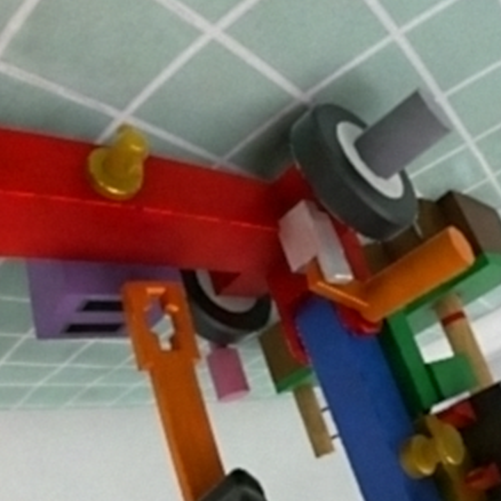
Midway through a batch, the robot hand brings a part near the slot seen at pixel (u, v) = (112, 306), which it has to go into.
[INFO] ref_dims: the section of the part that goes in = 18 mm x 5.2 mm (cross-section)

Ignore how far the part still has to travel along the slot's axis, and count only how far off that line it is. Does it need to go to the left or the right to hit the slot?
left
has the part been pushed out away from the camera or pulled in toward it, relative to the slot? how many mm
pulled in toward the camera, 14 mm
